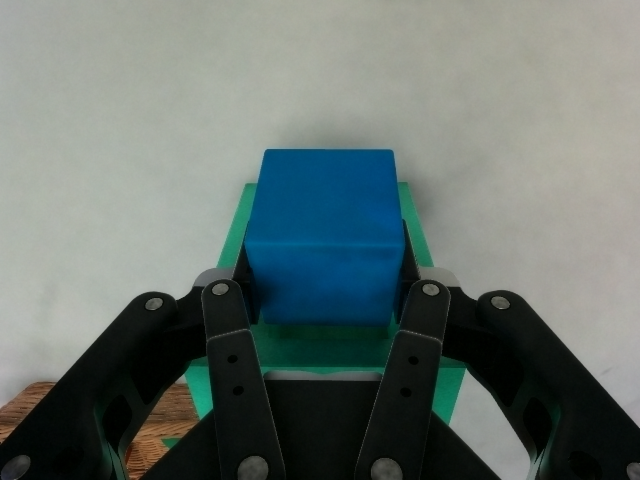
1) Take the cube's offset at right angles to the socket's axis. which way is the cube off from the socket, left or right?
left

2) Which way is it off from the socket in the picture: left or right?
Left

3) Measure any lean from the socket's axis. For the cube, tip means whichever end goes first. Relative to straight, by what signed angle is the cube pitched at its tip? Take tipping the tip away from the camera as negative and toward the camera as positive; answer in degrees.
-12°

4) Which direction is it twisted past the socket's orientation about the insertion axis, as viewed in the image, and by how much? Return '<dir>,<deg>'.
clockwise,2

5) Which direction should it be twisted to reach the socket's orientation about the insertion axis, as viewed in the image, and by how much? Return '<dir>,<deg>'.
counterclockwise,2
